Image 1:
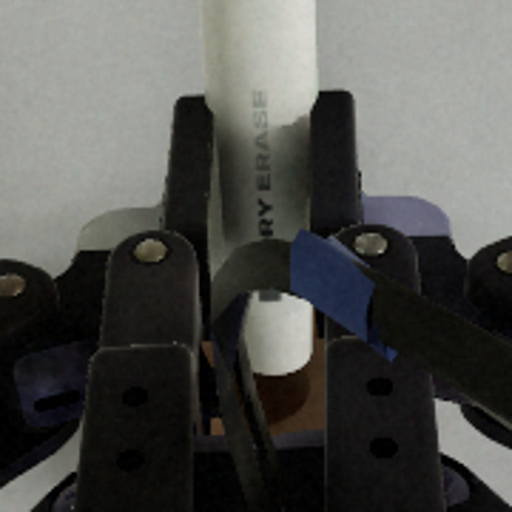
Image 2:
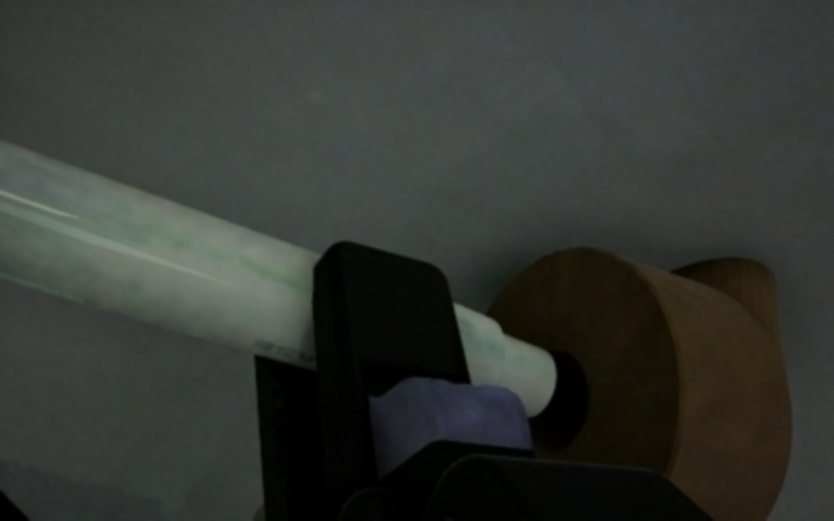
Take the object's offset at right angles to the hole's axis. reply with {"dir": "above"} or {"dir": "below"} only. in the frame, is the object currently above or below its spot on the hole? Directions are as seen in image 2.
{"dir": "above"}
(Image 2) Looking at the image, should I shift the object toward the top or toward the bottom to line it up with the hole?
Shift it toward the bottom of the image.
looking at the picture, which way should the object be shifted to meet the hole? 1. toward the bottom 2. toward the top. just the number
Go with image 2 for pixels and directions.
1
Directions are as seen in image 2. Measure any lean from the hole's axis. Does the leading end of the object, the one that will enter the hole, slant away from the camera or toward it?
toward
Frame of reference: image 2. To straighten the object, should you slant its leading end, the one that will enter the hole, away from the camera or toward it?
away
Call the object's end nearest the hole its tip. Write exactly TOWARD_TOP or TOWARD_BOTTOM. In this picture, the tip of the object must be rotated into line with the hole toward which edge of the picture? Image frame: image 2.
TOWARD_TOP
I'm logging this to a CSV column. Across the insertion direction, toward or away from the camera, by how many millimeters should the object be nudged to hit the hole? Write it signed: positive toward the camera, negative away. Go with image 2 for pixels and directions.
-2.9
